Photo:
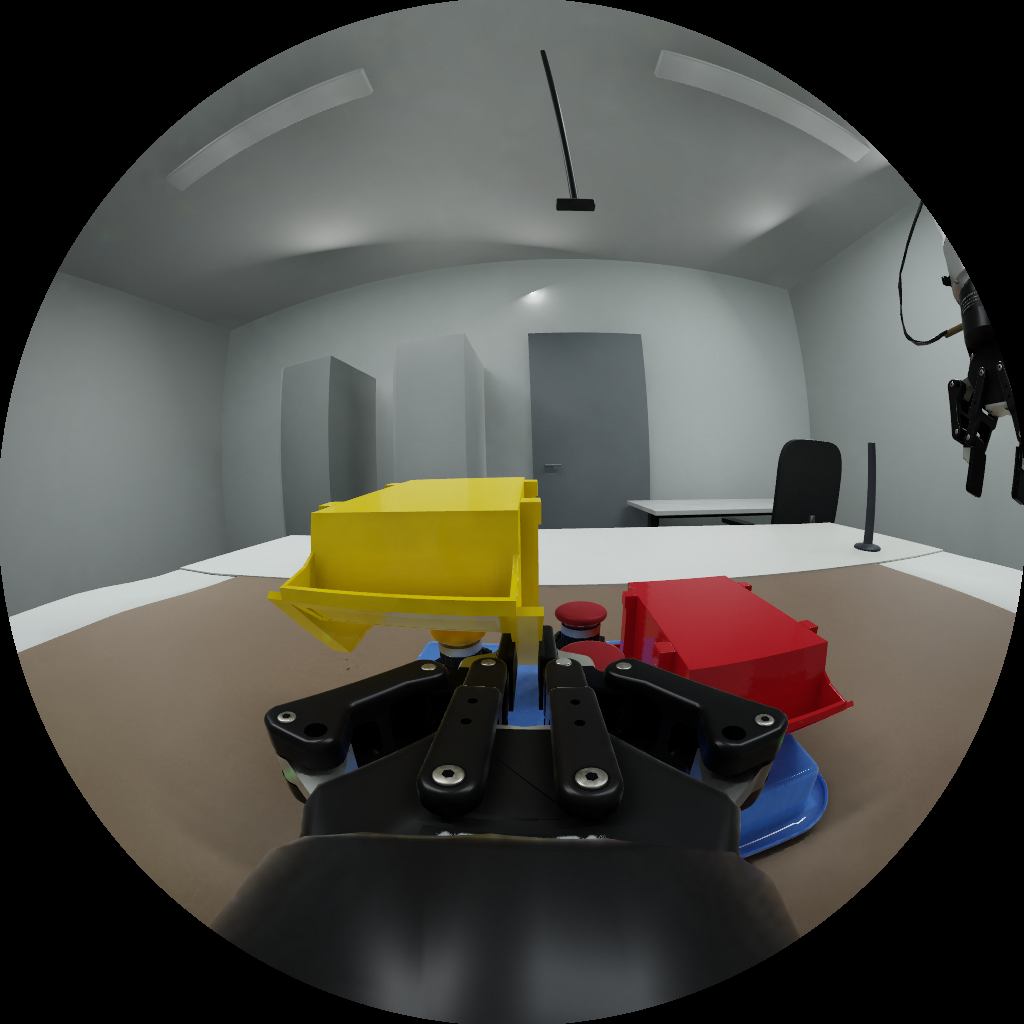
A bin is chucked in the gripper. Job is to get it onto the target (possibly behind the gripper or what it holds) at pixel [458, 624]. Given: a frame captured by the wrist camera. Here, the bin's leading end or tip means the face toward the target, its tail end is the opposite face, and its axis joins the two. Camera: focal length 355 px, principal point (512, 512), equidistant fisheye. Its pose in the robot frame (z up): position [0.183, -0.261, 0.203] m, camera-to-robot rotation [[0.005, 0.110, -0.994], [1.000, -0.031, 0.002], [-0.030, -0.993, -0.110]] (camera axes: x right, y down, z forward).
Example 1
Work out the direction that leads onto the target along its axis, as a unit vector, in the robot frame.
[0.00, 0.00, -1.00]
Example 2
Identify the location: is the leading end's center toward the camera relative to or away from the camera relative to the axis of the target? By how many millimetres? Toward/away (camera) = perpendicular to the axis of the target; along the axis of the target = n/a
toward, 2.4 mm
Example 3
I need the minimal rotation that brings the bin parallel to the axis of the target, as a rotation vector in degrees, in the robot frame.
[0, -4, 0]
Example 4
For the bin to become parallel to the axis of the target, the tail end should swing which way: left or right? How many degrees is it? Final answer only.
0°
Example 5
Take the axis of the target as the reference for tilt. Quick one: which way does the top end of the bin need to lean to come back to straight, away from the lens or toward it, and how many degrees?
Away from the lens, 4°
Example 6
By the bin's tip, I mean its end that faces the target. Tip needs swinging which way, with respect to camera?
Toward the camera.
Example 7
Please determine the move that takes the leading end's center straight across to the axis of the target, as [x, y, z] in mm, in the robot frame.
[-2.5, 0.1, 0.0]
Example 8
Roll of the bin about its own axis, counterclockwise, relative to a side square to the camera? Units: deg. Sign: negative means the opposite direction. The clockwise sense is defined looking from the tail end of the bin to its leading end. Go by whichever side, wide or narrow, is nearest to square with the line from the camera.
-14
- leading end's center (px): (455, 602)
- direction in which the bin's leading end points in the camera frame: [0.02, 0.98, 0.19]
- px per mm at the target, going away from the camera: 0.6
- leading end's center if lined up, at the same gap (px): (456, 601)
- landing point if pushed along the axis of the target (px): (457, 625)
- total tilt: 4°
